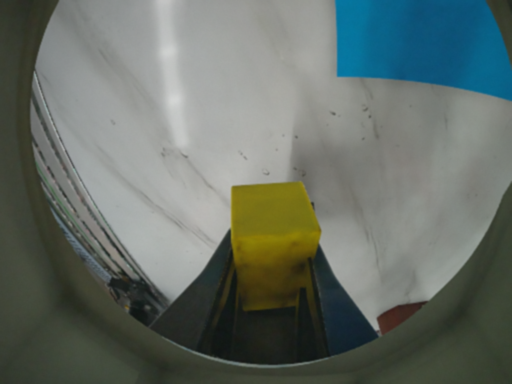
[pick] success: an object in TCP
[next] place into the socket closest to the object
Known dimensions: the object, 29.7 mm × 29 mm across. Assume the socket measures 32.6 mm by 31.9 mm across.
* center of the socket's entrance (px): [276, 289]
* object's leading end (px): [268, 285]
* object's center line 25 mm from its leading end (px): [270, 259]
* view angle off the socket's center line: 21 deg
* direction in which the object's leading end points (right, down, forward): [0.02, 0.79, 0.61]
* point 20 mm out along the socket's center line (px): [278, 275]
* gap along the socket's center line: 6.9 mm
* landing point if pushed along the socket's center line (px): [268, 289]
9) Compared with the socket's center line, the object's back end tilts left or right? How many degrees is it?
1 deg left
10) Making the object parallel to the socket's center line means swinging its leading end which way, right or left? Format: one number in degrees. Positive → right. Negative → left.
-1
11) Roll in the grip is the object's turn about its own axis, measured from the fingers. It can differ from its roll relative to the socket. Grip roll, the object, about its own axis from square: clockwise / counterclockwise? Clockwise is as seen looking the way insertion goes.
counterclockwise
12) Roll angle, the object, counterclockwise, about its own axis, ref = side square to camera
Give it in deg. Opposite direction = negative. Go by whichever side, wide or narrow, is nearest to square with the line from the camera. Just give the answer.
9
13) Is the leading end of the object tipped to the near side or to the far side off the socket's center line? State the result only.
near side
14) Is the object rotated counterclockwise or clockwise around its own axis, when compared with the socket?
counterclockwise
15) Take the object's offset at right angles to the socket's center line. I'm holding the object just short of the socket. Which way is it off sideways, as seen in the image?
Left.
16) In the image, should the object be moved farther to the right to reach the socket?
Yes
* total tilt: 7 deg
